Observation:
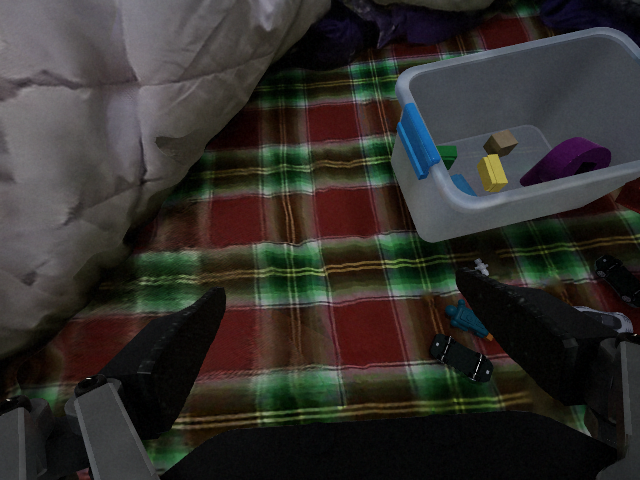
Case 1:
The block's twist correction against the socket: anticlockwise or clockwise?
The twist correction is clockwise.

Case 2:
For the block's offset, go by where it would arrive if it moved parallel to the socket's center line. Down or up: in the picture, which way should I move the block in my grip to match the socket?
down

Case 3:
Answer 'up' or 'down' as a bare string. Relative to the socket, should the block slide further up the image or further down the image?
down

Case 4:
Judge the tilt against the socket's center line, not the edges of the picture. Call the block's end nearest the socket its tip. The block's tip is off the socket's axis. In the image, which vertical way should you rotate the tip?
Up

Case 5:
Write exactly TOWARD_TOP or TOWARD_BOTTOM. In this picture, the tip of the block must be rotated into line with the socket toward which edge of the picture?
TOWARD_TOP

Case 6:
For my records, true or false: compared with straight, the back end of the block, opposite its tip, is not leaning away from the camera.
False

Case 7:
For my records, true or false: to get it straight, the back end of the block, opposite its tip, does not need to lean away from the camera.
True

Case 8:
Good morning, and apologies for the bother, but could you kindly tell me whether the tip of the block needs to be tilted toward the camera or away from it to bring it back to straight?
Away

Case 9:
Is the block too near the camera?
Yes

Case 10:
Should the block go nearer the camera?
No
